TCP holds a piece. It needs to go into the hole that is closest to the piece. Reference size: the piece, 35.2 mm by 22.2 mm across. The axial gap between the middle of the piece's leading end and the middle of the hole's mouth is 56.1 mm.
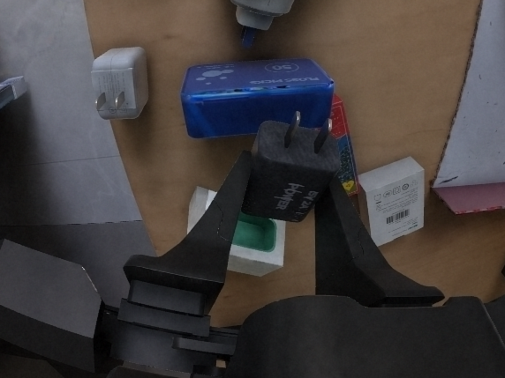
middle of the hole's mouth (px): (249, 229)
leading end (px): (272, 201)
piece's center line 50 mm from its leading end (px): (304, 137)
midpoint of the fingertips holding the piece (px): (282, 164)
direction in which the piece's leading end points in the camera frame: [-0.27, 0.65, 0.71]
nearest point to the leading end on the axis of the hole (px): (290, 197)
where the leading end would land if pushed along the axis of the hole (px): (233, 233)

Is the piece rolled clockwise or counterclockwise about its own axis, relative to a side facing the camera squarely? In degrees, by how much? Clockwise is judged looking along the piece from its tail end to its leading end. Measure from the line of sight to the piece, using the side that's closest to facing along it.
counterclockwise, 21 degrees

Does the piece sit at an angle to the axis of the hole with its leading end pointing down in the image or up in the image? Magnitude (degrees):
down, 6 degrees

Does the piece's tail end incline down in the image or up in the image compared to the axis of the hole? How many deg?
up, 6 degrees

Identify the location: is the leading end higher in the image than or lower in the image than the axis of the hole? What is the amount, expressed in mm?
lower, 4 mm

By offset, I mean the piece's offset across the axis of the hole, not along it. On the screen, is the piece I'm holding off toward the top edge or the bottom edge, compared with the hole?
bottom

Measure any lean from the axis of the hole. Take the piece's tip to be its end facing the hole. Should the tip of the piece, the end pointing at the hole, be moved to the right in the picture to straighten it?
No

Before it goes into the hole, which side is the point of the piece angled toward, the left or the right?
It's angled toward the right.

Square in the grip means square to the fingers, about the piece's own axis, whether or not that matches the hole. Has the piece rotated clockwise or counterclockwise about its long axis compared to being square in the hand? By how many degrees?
counterclockwise, 1 degree
